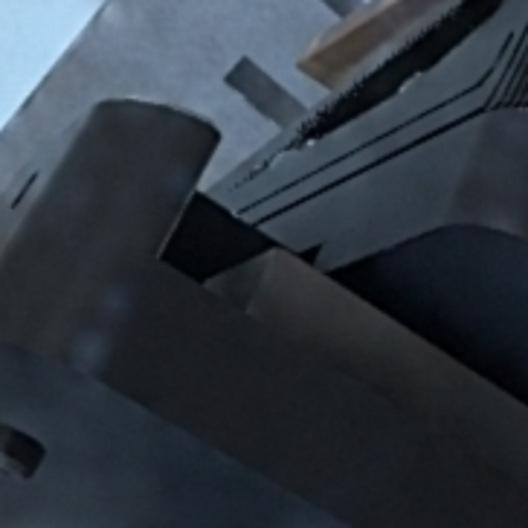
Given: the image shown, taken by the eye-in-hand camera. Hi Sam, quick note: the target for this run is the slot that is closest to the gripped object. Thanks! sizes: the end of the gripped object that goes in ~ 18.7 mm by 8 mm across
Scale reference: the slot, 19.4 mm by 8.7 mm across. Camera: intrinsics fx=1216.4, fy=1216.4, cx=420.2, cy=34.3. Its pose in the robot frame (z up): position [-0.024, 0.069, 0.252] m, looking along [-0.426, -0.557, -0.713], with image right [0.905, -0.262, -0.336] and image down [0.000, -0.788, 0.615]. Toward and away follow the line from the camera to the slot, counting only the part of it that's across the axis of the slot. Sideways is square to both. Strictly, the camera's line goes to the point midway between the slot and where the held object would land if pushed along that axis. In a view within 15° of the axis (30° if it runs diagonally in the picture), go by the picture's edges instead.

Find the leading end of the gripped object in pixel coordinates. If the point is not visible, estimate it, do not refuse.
(344, 78)

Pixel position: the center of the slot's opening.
(268, 97)

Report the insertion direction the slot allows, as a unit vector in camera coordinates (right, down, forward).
[-0.62, 0.42, 0.66]

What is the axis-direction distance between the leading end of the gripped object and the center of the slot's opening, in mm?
22.8 mm

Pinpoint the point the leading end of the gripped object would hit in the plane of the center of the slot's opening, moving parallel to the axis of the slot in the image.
(275, 125)

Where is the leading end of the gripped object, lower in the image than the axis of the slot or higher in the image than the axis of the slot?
Lower

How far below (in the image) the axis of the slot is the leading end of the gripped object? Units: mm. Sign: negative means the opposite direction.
5.1

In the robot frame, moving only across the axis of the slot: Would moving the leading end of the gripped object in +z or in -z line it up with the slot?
-z

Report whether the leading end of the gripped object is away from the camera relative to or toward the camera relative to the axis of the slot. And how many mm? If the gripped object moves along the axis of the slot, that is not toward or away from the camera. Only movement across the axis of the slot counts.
Toward, 2.7 mm

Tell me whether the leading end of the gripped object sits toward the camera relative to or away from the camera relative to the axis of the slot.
Toward

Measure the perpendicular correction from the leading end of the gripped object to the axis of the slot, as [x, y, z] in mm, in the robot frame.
[-2.2, 3.4, -4.1]

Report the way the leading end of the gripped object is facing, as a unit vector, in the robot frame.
[-0.81, -0.55, -0.21]

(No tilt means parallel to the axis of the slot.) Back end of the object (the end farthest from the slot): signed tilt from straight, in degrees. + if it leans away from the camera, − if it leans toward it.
-12°

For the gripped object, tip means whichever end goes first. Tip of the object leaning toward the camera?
No

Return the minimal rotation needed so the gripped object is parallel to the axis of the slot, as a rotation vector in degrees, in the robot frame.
[-6, 10, -2]
